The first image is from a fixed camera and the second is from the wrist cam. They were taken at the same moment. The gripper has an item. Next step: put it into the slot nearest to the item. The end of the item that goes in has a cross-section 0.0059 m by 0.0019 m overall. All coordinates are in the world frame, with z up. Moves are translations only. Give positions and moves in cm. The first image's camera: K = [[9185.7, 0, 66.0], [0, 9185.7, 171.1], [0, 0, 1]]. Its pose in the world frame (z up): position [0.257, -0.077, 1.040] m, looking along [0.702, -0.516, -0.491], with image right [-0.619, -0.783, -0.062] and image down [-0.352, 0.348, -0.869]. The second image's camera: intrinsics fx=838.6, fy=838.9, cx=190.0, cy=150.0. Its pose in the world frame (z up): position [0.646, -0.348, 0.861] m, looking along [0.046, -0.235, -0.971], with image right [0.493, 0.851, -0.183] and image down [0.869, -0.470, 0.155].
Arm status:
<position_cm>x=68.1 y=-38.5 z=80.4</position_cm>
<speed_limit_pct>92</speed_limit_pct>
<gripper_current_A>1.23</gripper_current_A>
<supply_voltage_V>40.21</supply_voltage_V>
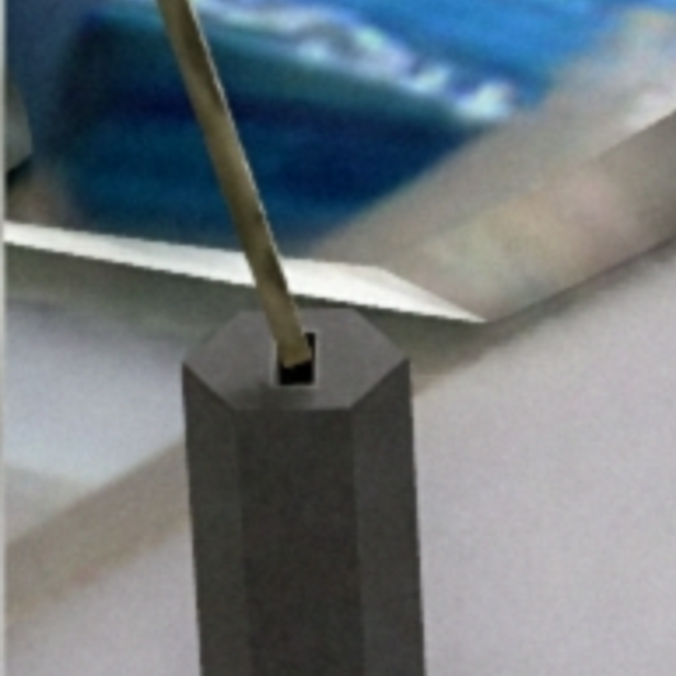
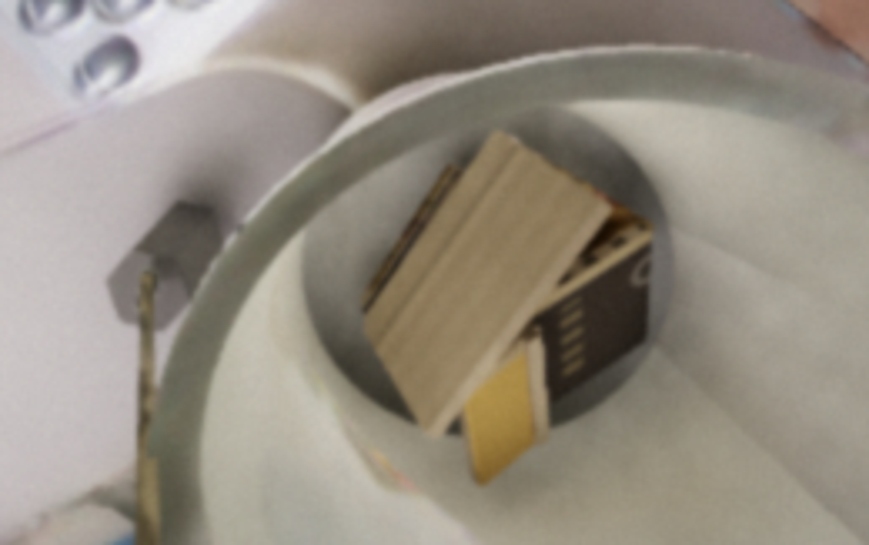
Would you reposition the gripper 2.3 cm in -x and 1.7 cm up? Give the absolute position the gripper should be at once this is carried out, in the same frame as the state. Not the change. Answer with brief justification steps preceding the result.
Now at x=68.1 y=-38.5 z=80.4
Move by x=-2.3 y=0.0 z=1.7
x: 68.1 - 2.3 = 65.8
y: -38.5 + 0.0 = -38.5
z: 80.4 + 1.7 = 82.1
Answer: x=65.8 y=-38.5 z=82.1
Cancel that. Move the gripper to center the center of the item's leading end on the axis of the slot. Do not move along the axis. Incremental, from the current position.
x=0.2 y=-0.2 z=0.0
